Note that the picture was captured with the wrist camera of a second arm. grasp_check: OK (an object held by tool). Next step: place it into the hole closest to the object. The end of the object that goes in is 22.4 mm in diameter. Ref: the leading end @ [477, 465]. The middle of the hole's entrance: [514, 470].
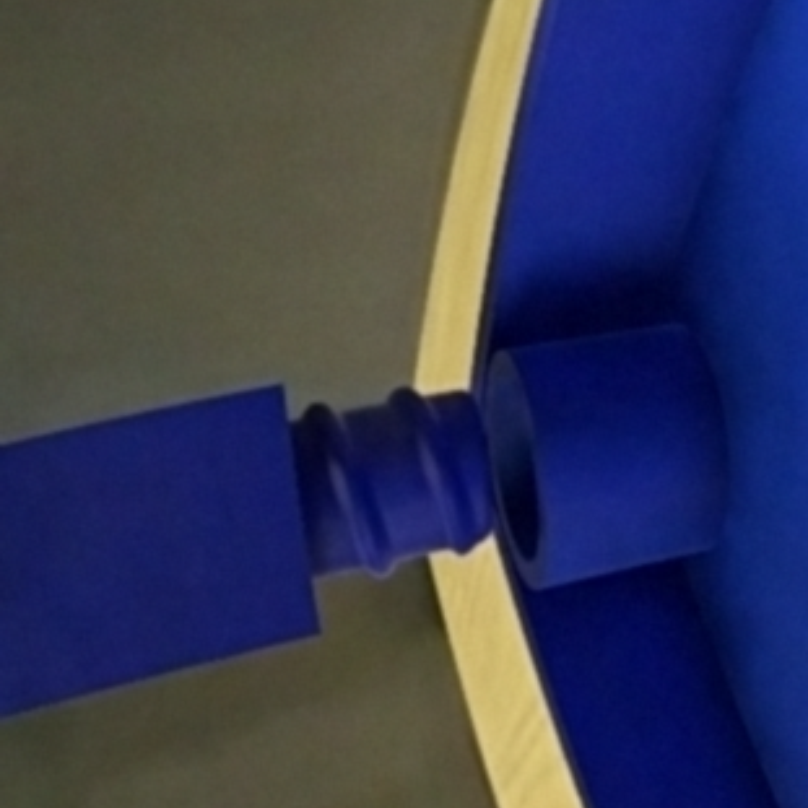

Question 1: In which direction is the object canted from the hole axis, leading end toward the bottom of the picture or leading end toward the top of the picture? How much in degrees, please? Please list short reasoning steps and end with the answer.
Leading end at [477, 465]
50 mm back along its center line: [116, 543]
If it were straight, that would be at [116, 549]
The difference has a component of 5.8 px toward the top of the picture
At about 8.31 px/mm, that's 5.8 / 8.31 = 0.7 mm
Its tail end leans asin(0.7 / 50) = 1° that way, so its leading end points toward the bottom of the picture
=> 1° down
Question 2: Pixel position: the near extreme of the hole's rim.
[534, 466]
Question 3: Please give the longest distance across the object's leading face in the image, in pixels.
156
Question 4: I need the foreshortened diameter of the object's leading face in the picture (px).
22
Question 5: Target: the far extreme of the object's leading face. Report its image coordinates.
[467, 467]
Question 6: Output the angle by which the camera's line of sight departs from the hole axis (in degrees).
78
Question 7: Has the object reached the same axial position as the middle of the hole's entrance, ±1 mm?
No
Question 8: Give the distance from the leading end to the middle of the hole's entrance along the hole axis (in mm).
4.7
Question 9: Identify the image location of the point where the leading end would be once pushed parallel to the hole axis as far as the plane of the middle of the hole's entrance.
[511, 458]
